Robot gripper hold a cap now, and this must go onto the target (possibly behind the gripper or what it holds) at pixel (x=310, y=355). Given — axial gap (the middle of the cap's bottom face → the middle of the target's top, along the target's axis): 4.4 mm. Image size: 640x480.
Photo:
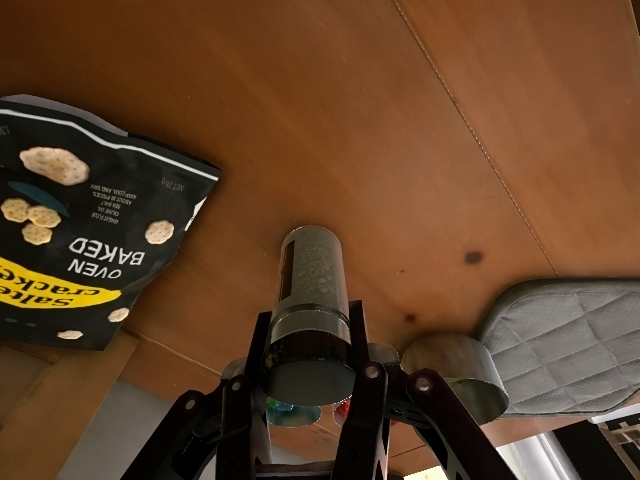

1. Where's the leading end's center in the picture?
(310, 359)
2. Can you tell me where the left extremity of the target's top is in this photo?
(269, 355)
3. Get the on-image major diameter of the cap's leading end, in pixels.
94
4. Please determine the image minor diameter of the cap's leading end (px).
50
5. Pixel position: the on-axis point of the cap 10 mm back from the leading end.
(310, 380)
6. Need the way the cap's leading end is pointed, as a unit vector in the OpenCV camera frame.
[-0.02, -0.63, 0.78]
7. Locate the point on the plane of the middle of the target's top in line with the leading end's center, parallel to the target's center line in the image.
(310, 351)
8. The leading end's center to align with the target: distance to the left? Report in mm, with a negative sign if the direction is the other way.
-0.1
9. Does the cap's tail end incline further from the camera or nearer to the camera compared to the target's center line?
further
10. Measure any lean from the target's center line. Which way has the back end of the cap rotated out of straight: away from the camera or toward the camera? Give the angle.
Away from the camera, 4°
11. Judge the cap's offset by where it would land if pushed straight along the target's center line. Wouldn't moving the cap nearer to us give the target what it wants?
No
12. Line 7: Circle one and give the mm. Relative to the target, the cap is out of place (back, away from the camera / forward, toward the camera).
Forward, toward the camera, 2.8 mm
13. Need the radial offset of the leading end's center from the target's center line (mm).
2.8
